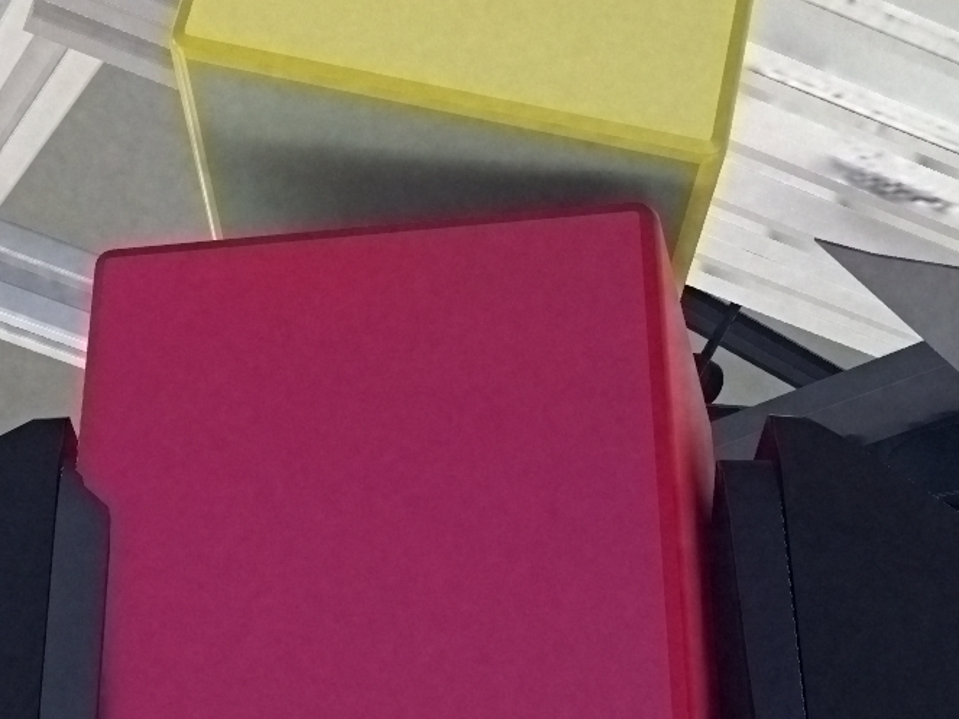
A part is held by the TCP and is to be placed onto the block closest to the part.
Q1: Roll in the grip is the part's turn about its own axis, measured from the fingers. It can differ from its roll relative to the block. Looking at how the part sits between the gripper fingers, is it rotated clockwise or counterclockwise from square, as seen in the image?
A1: Counterclockwise

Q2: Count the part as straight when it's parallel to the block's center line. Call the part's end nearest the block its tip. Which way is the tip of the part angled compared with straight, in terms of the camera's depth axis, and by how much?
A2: Away from the camera, 7°

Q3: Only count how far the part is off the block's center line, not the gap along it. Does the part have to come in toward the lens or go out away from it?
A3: in

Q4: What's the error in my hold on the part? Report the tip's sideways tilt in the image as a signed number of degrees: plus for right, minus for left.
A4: -12°

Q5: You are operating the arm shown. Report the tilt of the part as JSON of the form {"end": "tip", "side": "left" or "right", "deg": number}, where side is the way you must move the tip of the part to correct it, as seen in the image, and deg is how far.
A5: {"end": "tip", "side": "right", "deg": 12}

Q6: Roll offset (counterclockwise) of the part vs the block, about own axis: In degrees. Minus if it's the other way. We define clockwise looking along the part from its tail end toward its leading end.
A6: 13
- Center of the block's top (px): [434, 215]
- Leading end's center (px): [418, 334]
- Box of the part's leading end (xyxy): [90, 192, 711, 445]
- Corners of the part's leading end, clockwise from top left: [90, 244], [656, 192], [711, 415], [233, 445]
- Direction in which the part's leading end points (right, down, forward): [0.06, -0.83, 0.55]
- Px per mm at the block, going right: 17.6
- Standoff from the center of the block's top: 5.5 mm
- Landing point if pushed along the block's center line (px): [438, 248]
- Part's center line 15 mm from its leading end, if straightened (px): [359, 587]
